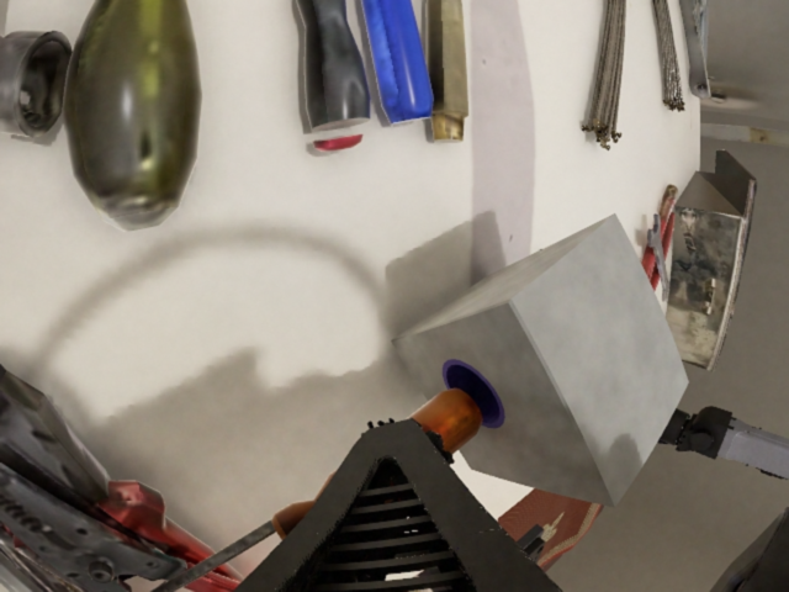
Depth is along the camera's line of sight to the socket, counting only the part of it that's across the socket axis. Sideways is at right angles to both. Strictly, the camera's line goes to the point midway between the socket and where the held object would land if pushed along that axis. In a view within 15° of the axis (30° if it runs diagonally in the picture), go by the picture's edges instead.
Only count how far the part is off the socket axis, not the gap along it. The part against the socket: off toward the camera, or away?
away

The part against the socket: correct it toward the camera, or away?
toward the camera

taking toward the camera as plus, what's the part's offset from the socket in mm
-2 mm

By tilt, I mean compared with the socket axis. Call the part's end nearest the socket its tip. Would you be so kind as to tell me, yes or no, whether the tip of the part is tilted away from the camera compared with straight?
No

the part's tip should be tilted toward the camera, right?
no

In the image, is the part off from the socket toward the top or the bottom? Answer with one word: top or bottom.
bottom

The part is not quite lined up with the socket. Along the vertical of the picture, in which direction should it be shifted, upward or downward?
Upward

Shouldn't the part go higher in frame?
Yes
